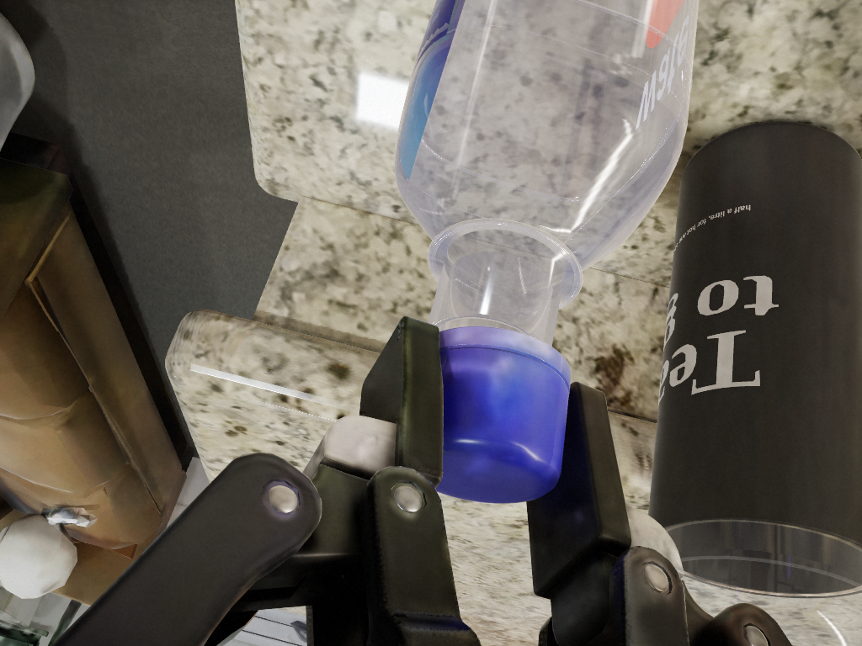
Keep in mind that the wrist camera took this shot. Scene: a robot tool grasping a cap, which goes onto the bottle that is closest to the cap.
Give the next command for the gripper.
Swing the cap's back end 4° left, pivoting on its leading end. Shift the cap 2 mm left. Then guide it straight on.
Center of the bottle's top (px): (486, 348)
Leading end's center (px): (492, 366)
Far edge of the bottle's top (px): (480, 377)
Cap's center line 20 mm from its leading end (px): (479, 461)
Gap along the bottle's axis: 4 mm
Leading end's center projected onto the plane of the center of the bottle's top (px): (495, 349)
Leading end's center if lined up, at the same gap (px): (482, 365)
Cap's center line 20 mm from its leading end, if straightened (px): (472, 459)
